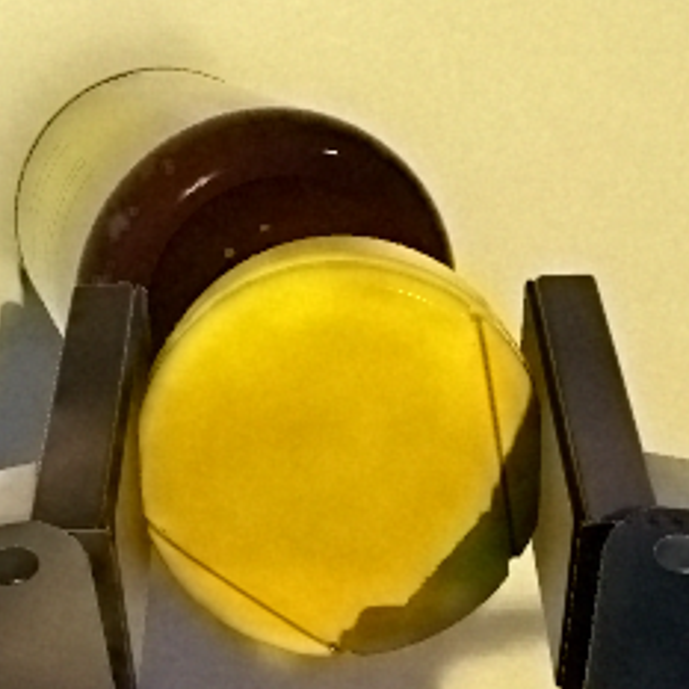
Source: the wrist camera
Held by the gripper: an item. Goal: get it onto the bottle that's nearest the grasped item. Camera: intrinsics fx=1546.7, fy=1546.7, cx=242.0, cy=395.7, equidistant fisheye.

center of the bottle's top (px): (331, 355)
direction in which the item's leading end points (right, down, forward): [0.06, -0.28, 0.96]
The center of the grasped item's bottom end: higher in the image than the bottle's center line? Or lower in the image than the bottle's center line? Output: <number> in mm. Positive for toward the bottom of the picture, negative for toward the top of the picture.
4.4
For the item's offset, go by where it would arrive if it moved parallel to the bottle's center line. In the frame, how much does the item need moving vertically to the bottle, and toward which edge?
4.4 mm, toward the top edge
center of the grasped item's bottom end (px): (340, 423)
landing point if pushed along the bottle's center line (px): (312, 395)
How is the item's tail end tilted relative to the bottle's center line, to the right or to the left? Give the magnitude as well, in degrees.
17° left
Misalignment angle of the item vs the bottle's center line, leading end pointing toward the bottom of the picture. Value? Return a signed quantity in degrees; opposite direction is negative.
0
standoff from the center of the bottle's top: 10.5 mm
